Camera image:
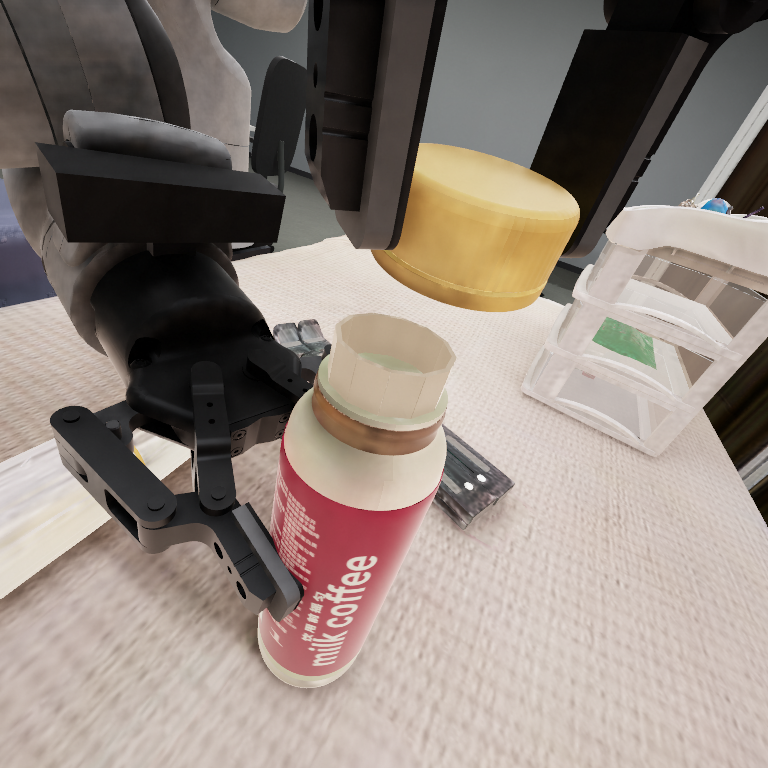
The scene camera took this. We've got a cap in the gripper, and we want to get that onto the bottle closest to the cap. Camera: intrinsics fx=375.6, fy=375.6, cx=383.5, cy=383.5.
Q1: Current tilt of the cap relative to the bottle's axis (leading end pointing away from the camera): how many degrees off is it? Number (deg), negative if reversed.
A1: 11

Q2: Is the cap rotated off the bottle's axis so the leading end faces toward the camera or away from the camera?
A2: Away

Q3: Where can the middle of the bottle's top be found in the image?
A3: (397, 340)

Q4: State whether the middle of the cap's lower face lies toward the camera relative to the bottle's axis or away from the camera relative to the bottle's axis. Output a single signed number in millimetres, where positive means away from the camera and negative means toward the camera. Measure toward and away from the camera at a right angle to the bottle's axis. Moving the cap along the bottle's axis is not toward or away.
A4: -3.1

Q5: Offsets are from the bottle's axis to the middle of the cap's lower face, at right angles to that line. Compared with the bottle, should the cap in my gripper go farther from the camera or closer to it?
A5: It should go farther from the camera.

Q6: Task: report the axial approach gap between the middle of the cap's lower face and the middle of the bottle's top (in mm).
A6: 25.3

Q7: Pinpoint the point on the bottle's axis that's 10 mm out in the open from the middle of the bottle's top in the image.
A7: (407, 307)

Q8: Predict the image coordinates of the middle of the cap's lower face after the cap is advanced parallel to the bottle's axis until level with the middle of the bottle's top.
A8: (422, 354)

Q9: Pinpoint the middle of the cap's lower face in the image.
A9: (455, 260)

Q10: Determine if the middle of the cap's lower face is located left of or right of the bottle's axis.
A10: Right

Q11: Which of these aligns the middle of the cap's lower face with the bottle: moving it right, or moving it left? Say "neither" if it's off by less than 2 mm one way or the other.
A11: Left

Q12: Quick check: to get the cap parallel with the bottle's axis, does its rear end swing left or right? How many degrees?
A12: 0°
